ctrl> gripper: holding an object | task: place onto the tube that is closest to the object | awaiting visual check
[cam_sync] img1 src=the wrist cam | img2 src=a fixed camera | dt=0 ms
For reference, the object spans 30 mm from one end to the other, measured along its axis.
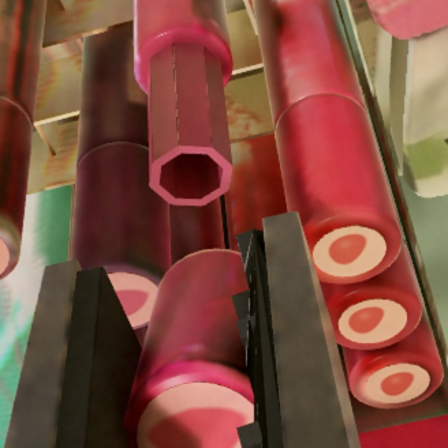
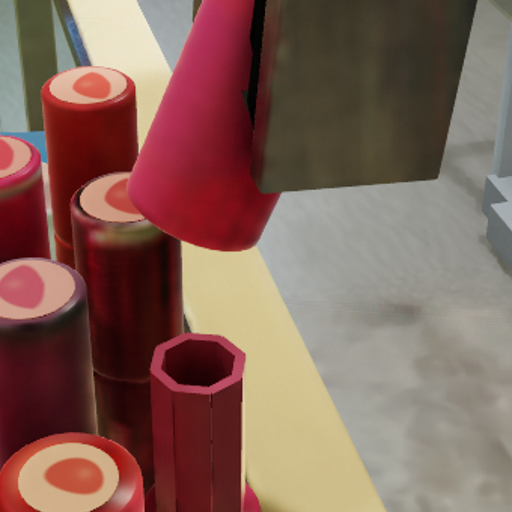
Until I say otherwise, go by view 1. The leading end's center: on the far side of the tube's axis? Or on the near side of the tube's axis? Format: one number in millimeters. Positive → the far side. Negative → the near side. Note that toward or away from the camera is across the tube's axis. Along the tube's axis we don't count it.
0.4
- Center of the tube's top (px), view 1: (190, 176)
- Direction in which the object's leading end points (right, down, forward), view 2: [-0.34, 0.83, 0.45]
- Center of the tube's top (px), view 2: (197, 361)
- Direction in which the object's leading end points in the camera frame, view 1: [0.08, -0.29, 0.95]
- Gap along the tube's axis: 25.0 mm
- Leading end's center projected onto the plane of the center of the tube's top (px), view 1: (208, 177)
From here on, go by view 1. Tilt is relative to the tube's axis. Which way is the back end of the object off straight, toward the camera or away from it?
Toward the camera, by 23°.
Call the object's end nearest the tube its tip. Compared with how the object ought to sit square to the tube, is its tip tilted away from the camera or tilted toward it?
Away from the camera
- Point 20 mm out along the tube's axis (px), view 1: (197, 277)
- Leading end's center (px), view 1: (219, 306)
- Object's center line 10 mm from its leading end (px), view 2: (224, 140)
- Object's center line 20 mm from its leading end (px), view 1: (209, 387)
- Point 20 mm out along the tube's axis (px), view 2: (195, 235)
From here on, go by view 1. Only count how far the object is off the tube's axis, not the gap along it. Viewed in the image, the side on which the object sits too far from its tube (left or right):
Right
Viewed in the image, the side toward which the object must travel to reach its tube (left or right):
Left
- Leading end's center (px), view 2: (191, 213)
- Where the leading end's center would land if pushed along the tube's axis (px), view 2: (195, 375)
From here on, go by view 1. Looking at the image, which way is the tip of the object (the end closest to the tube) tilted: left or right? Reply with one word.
right
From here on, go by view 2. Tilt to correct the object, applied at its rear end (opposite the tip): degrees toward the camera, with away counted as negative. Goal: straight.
7°
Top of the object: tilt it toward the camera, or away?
Toward
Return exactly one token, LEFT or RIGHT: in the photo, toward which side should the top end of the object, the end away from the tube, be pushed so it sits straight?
LEFT
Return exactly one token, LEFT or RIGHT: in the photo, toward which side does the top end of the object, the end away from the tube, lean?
RIGHT
